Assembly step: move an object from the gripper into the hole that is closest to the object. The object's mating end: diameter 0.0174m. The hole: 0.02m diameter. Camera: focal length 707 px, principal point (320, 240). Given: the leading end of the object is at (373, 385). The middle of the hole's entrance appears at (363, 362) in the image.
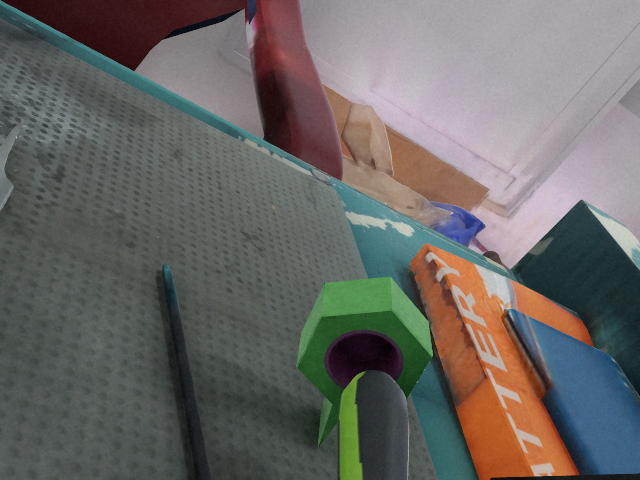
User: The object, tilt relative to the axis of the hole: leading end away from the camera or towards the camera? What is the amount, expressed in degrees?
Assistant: towards, 1°
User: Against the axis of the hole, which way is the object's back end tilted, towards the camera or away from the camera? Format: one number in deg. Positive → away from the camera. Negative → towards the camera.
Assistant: +1
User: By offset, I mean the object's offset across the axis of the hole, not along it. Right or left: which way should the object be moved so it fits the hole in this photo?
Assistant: left
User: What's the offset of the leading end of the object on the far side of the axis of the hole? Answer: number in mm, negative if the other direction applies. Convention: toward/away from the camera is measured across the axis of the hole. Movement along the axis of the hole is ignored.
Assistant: -2.5
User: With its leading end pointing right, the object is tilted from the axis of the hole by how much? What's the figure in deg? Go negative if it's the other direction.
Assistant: 0
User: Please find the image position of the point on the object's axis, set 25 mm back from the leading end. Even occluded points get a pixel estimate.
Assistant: (374, 455)
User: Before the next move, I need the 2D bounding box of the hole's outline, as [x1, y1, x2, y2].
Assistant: [328, 333, 399, 390]
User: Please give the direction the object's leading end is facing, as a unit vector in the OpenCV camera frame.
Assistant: [0.06, -0.47, 0.88]
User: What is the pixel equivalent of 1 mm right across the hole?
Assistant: 3.6
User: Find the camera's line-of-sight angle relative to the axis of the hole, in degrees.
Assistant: 37°
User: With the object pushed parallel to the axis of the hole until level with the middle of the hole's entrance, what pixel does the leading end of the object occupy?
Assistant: (372, 355)
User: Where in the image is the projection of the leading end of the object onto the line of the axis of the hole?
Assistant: (363, 392)
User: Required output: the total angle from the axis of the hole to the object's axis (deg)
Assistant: 1°
